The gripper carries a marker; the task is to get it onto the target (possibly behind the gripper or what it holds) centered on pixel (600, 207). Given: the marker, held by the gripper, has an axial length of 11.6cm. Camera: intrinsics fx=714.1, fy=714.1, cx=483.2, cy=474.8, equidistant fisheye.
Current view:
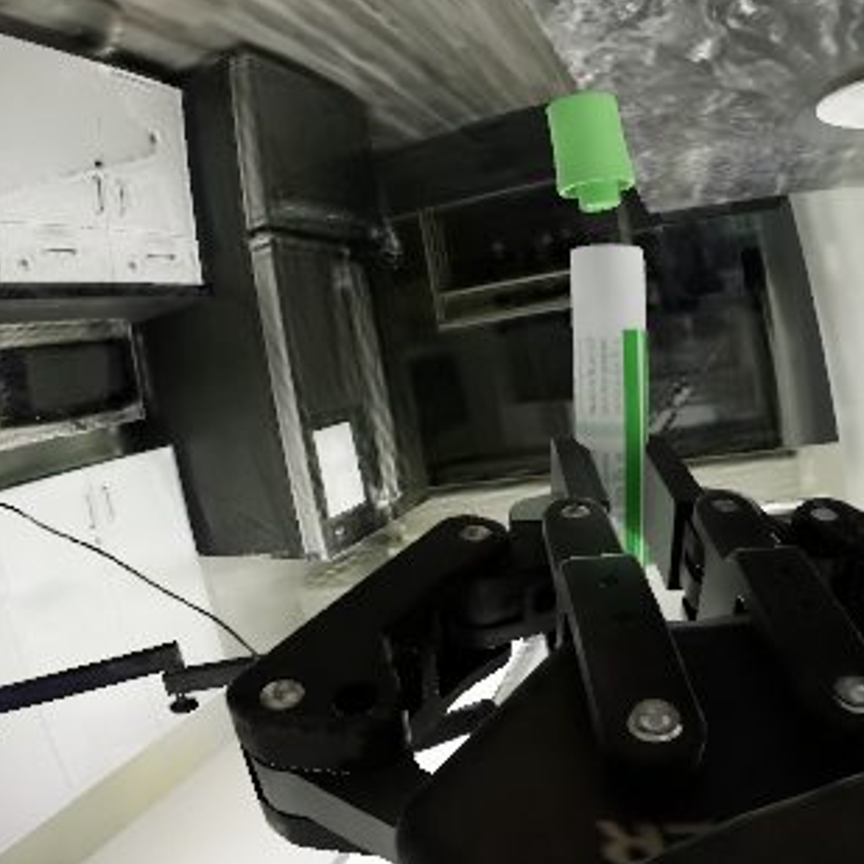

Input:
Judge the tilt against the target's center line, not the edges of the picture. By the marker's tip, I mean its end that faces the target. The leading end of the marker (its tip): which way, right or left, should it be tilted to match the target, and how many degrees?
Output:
Left, 7°
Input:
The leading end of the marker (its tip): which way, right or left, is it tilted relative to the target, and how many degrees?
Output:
Right, 7°
